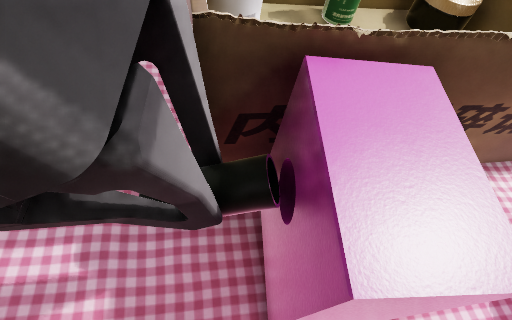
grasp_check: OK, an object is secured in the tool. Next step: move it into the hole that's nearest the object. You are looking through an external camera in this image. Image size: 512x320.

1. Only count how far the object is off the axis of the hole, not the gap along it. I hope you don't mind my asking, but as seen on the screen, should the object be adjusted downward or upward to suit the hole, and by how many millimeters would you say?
Downward, 4.1 mm

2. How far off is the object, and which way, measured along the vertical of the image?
4.1 mm toward the top

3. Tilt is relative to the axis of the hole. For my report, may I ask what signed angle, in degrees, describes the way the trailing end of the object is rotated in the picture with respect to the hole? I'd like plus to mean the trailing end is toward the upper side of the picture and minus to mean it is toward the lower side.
-11°

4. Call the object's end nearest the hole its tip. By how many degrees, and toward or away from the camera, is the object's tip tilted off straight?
23 degrees, toward the camera.
